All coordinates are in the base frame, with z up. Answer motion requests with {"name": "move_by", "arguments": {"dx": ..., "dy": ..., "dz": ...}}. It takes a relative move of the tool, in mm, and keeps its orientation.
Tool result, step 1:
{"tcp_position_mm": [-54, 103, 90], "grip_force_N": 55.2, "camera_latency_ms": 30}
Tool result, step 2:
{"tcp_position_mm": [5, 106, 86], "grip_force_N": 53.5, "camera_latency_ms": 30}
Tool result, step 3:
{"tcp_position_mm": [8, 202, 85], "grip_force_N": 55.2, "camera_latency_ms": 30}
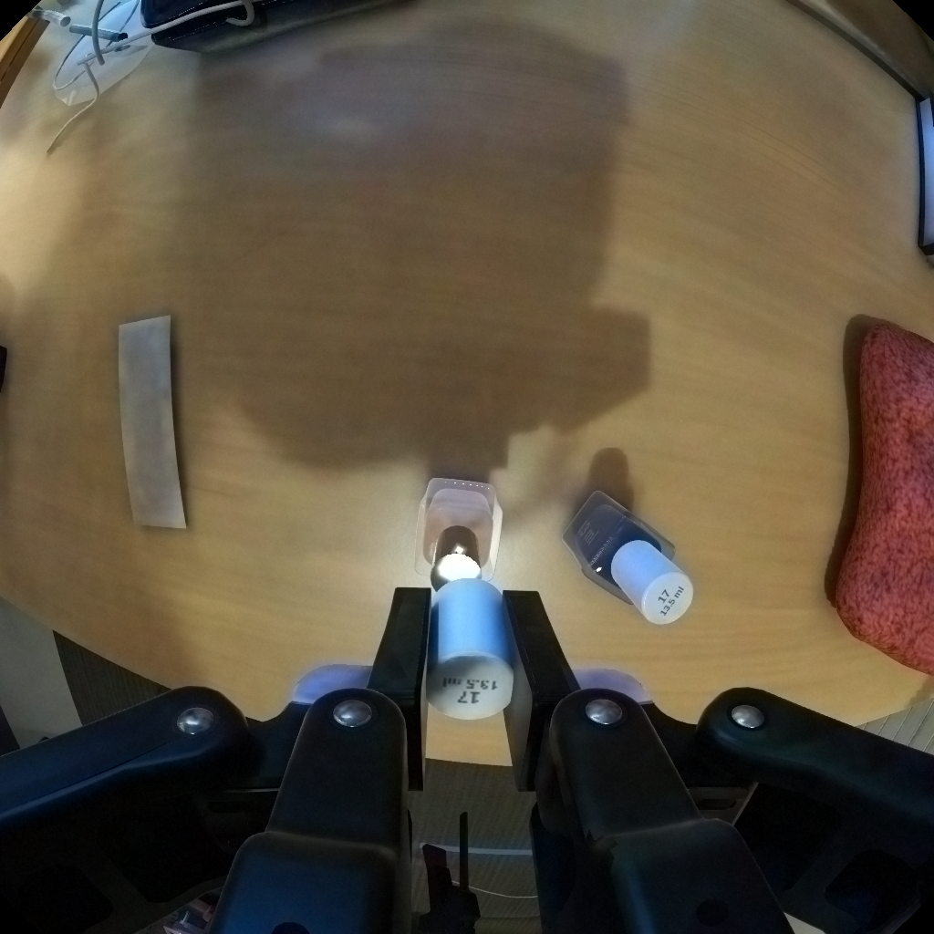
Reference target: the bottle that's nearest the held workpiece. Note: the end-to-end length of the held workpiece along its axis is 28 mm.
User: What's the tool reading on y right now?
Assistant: 202 mm
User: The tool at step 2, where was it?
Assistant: [5, 106, 86]
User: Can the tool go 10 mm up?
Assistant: {"name": "move_by", "arguments": {"dx": 0, "dy": 0, "dz": 10}}
